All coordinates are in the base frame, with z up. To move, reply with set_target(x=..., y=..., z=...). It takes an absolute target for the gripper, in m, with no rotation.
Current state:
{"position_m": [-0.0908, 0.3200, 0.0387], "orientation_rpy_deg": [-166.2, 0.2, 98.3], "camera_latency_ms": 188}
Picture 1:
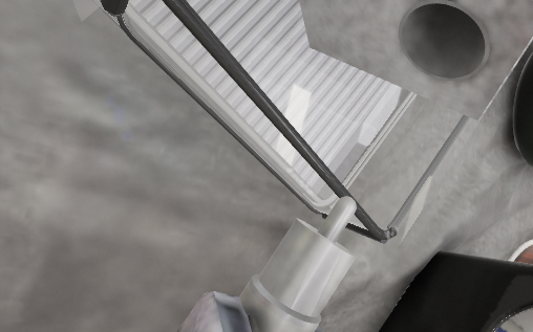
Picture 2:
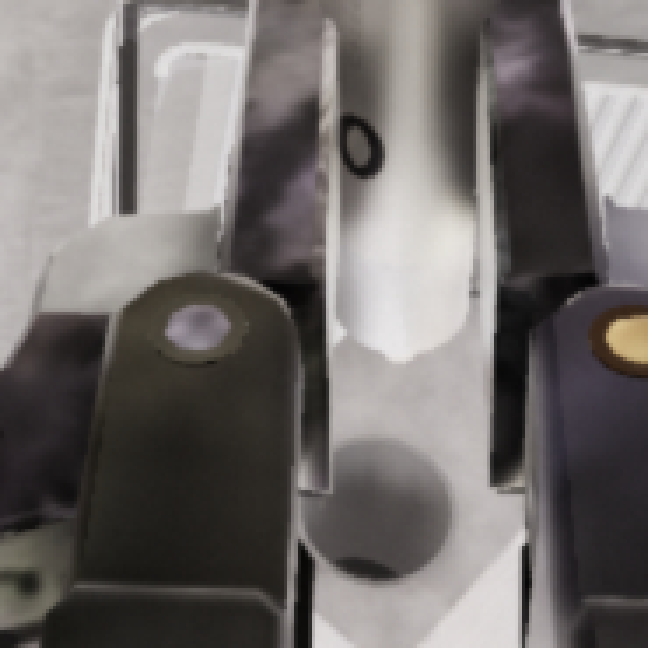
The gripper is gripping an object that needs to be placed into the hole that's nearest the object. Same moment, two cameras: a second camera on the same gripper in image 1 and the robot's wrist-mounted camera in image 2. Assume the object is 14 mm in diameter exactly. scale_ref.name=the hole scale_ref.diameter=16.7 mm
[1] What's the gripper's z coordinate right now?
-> 0.0387

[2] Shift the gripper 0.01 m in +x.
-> set_target(x=-0.0808, y=0.3200, z=0.0387)
